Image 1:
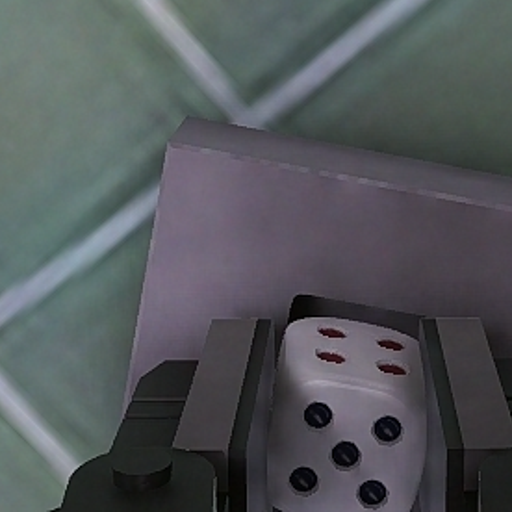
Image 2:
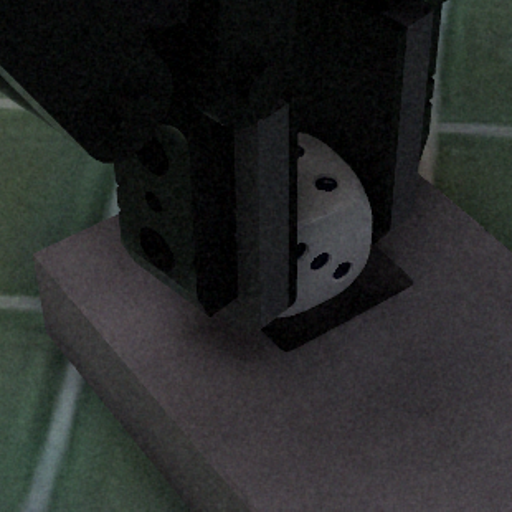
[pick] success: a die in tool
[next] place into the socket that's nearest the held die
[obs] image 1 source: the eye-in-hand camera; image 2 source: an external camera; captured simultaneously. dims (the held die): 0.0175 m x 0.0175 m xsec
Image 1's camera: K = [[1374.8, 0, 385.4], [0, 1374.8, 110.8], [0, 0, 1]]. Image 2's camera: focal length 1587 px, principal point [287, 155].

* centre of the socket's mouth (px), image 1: [368, 396]
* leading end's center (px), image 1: [346, 386]
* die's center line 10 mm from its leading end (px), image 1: [345, 424]
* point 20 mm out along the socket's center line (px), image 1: [366, 469]
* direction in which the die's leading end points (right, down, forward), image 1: [-0.02, -0.23, 0.97]
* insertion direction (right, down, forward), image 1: [0.00, -0.18, 0.98]
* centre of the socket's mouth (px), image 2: [304, 271]
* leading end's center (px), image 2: [282, 269]
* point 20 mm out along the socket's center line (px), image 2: [302, 162]
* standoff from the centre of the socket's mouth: 1.2 mm
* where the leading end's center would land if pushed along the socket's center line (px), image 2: [282, 275]
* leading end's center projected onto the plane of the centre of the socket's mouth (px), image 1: [346, 383]

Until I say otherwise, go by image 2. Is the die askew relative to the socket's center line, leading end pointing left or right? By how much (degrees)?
3 degrees left

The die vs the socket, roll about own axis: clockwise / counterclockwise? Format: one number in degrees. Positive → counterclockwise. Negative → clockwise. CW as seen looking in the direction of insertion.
-1

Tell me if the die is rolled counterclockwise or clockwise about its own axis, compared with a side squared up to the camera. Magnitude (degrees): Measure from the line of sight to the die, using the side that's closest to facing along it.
35 degrees counterclockwise

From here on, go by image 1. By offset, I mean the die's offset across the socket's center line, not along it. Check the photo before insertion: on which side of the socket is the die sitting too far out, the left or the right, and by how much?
The left, 2.7 mm

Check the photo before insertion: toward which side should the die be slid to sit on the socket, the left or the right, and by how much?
The right, 2.7 mm
